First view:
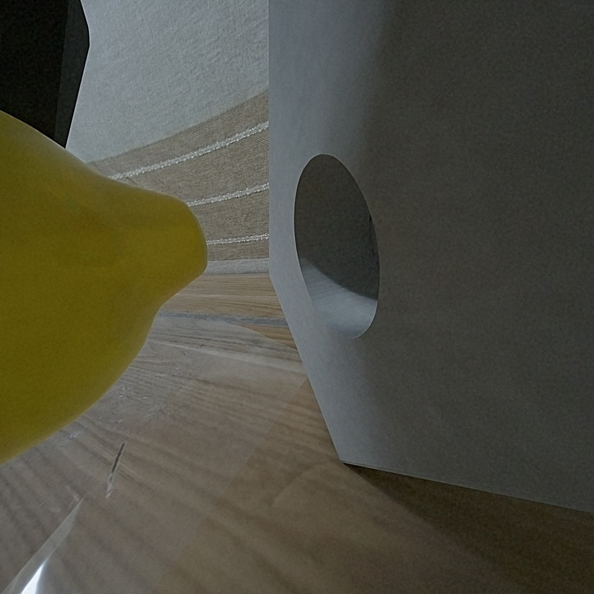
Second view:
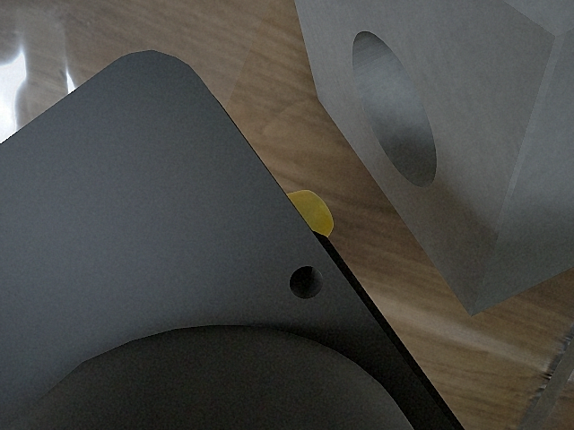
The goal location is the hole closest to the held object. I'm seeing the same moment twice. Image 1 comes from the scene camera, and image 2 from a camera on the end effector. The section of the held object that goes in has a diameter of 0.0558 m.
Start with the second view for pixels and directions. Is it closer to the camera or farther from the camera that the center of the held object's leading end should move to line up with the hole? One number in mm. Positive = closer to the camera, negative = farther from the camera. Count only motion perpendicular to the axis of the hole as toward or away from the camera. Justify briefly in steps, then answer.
The second view: leading end at (325, 204), hole at (390, 113)
The first view: leading end at (204, 235), hole at (324, 254)
Let g be the gap along the axis, d the offset away from the second view's camera, and s the offset downward in the second view
s ≈ 18.5 mm
In the second view it looks 30.5 mm out along the axis: 0.95 g + 0.31 d - 0.02 s = 30.5
In the first view it looks -9.7 mm across the axis (down is positive): 1.0 d - 0.01 s = -9.7
Solving: g = 35.6 mm, d = -9.5 mm
Final answer: -9.5

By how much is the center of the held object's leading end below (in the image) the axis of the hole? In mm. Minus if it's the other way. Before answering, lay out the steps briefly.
Leading end at (325, 204), hole at (390, 113)
Gap along the axis ≈ 35.6 mm
Pushed straight in, it lands at (421, 158)
Its miss has a component of 53.5 px down in the image
Scale that way ≈ 2.9 px/mm
Offset = 53.5 / 2.9 = 18.4 mm
Final answer: 18.4

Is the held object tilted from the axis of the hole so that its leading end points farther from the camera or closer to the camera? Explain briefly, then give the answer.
If it were straight, the held object would be seen about 84° from end-on
It's seen about 89° from end-on
Its tail end leans 89 - 84 = 5° farther from the camera, so its leading end points closer to the camera
Final answer: closer

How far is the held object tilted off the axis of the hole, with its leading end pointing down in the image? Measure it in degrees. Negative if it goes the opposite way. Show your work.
Leading end at (325, 204)
10 mm back along its center line: (301, 221)
If it were straight, that would be at (298, 217)
The difference has a component of 5.1 px down in the image
At about 2.98 px/mm, that's 5.1 / 2.98 = 1.7 mm
Its tail end leans asin(1.7 / 10) = 10° that way, so its leading end points up in the image
Final answer: -10
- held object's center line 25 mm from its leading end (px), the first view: (59, 265)
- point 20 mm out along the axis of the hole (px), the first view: (267, 267)
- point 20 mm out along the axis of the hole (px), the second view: (339, 138)
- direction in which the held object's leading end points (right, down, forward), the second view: [0.81, -0.58, -0.06]
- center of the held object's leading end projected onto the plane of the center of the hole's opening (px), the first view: (345, 211)

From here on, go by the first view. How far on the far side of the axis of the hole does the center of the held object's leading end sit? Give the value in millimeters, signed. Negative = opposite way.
-17.6
